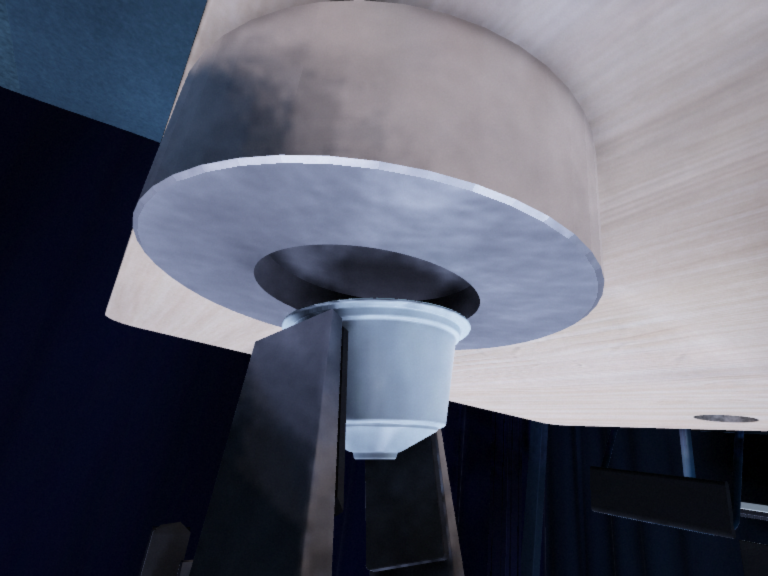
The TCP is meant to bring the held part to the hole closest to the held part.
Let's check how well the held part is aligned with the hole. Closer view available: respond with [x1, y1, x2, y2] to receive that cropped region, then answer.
[140, 126, 590, 576]
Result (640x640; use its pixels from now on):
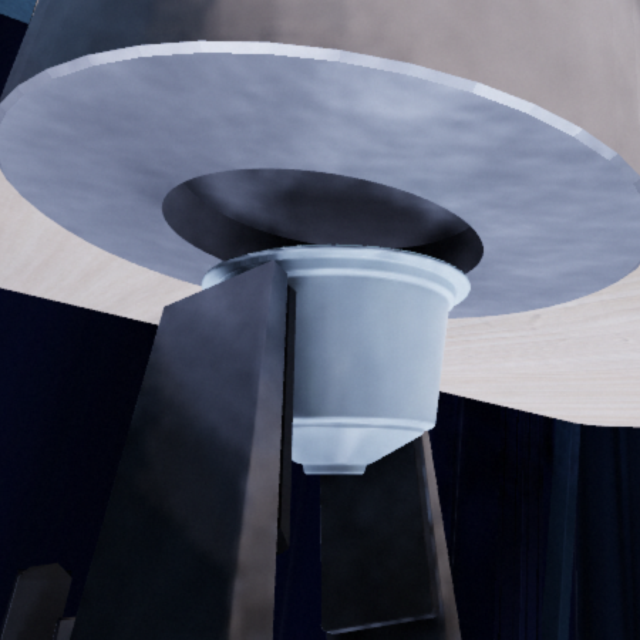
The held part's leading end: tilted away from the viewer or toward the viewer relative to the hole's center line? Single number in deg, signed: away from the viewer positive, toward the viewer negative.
1.2
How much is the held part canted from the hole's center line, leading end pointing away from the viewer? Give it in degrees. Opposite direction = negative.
1.2
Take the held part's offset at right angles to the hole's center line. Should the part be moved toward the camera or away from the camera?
toward the camera
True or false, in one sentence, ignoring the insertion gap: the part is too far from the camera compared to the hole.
True, it is too far from the camera.
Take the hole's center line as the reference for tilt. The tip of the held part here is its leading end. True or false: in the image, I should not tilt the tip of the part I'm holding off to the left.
True
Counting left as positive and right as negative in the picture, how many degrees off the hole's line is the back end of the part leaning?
-6.9°
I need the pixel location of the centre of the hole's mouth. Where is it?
[322, 242]
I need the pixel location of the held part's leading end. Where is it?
[336, 285]
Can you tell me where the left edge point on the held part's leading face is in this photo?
[203, 282]
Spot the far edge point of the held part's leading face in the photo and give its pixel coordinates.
[330, 317]
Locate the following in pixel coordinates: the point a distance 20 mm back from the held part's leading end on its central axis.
[335, 383]
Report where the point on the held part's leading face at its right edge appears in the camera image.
[465, 288]
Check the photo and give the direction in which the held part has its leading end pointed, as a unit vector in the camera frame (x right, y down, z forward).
[0.00, -0.93, 0.37]
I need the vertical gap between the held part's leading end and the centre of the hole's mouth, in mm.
4
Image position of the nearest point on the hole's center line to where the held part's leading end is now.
[319, 263]
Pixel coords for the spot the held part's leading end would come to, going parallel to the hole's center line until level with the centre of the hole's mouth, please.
[339, 266]
